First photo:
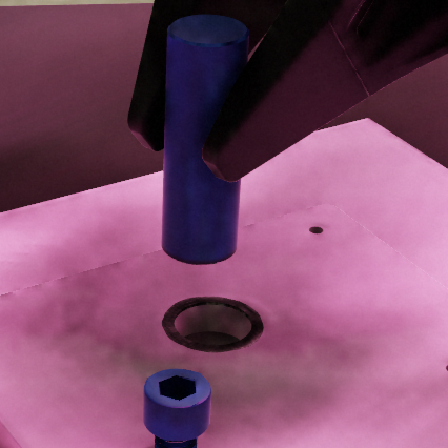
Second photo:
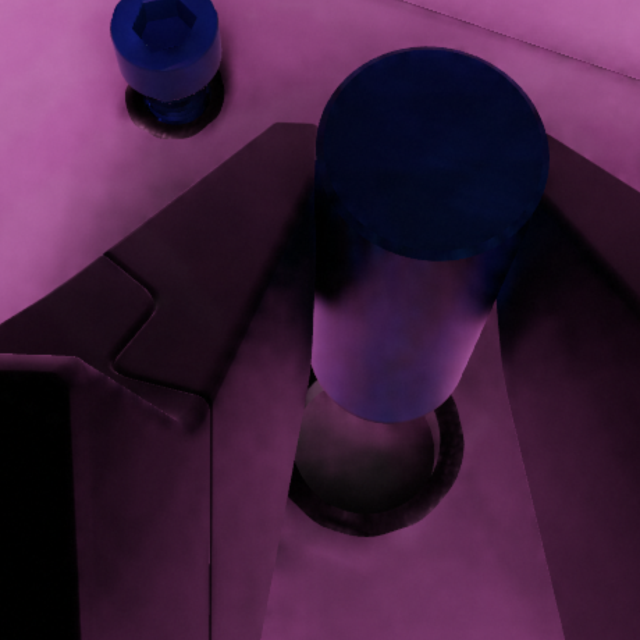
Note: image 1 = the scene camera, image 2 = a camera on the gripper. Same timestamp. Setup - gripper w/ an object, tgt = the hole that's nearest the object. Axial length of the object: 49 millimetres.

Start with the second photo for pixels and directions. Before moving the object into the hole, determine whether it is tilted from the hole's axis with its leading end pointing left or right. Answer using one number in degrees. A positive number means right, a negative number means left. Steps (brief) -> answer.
Leading end at x=387, y=344
30 mm back along its center line: x=410, y=243
If it were straight, that would be at x=409, y=240
The difference has a component of 1.4 px right
At about 12.27 px/mm, that's 1.4 / 12.27 = 0.1 mm
Its back end leans asin(0.1 / 30) = 0° that way
So: 0

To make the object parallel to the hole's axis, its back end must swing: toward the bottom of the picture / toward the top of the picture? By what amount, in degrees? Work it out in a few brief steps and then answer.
Leading end at x=387, y=344
30 mm back along its center line: x=410, y=243
If it were straight, that would be at x=409, y=240
The difference has a component of 3.3 px toward the bottom of the picture
At about 11.63 px/mm, that's 3.3 / 11.63 = 0.3 mm
Its back end leans asin(0.3 / 30) = 1° that way, so its leading end points toward the top of the picture
So: up, 1 degree

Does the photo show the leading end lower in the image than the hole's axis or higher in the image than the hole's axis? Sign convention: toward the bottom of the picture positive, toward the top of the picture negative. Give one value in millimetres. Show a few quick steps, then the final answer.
Leading end at x=387, y=344, hole at x=365, y=435
Gap along the axis ≈ 21.1 mm
Pushed straight in, it lands at x=376, y=396
Its miss has a component of 39.2 px toward the top of the picture
Scale that way ≈ 8.78 px/mm
Offset = 39.2 / 8.78 = 4.5 mm
So: -4.5

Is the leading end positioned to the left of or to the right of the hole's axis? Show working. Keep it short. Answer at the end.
Leading end at x=387, y=344, hole at x=365, y=435
Gap along the axis ≈ 21.1 mm
Pushed straight in, it lands at x=376, y=396
Its miss has a component of 11.4 px right
Scale that way ≈ 8.68 px/mm
Offset = 11.4 / 8.68 = 1.3 mm
So: right
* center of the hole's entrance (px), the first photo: x=212, y=323
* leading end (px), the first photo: x=199, y=246
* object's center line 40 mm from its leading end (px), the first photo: x=206, y=73
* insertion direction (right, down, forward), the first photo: [0.00, 0.86, 0.52]
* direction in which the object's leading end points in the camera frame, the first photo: [0.00, 0.86, 0.51]
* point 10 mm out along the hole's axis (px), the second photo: x=369, y=415
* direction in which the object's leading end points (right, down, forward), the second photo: [-0.03, 0.47, 0.88]
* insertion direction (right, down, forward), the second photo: [-0.02, 0.48, 0.88]
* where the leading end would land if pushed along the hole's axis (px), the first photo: x=195, y=329
